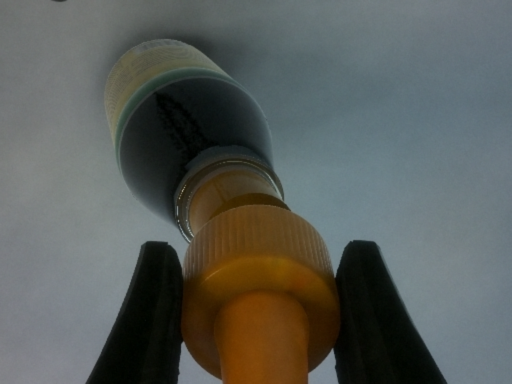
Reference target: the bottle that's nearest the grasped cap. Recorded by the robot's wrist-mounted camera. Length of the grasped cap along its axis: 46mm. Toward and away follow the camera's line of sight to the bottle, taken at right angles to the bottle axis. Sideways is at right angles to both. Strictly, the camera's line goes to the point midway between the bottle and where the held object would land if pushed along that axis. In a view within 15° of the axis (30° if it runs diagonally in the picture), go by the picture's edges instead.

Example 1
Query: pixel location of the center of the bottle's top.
(249, 238)

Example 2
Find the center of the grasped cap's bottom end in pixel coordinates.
(256, 270)

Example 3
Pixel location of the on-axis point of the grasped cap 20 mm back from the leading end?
(261, 327)

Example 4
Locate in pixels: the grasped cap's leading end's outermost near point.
(223, 210)

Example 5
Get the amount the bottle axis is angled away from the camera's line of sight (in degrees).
33

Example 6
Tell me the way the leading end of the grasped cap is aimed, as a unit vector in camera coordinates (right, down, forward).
[-0.04, -0.39, 0.92]

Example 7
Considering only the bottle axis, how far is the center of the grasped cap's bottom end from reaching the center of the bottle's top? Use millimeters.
22.4 mm

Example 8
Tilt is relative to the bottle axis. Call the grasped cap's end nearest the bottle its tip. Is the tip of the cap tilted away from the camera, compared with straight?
Yes

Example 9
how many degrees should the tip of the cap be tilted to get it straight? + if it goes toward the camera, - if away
+7°

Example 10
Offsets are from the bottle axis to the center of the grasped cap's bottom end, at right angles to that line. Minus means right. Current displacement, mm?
2.3 mm

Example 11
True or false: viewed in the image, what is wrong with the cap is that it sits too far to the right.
False

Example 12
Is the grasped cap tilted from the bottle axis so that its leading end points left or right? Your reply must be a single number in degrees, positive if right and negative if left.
13

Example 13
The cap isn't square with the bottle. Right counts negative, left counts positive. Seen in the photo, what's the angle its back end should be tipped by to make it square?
-13°

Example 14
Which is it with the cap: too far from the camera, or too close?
Too close to the camera, 6.5 mm.

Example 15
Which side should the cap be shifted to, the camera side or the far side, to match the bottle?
The far side, 6.5 mm.
